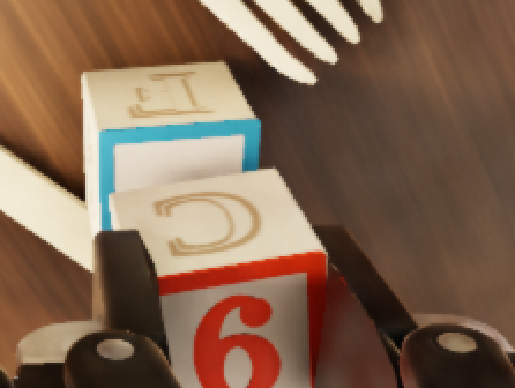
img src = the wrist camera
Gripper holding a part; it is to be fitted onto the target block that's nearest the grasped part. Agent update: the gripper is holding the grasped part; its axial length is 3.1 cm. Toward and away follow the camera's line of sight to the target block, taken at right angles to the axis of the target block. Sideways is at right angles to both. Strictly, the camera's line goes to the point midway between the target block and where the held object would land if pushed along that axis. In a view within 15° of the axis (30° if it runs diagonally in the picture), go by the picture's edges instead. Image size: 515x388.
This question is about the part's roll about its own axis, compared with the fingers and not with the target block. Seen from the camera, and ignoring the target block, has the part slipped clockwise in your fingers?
No
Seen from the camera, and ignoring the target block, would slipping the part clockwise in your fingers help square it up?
Yes
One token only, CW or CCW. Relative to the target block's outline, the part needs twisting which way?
CW
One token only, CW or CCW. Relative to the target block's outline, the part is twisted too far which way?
CCW
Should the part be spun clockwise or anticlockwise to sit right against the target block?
clockwise
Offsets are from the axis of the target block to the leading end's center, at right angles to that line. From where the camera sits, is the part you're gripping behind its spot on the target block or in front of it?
Behind
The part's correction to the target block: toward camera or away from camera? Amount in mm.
Toward camera, 6.4 mm.
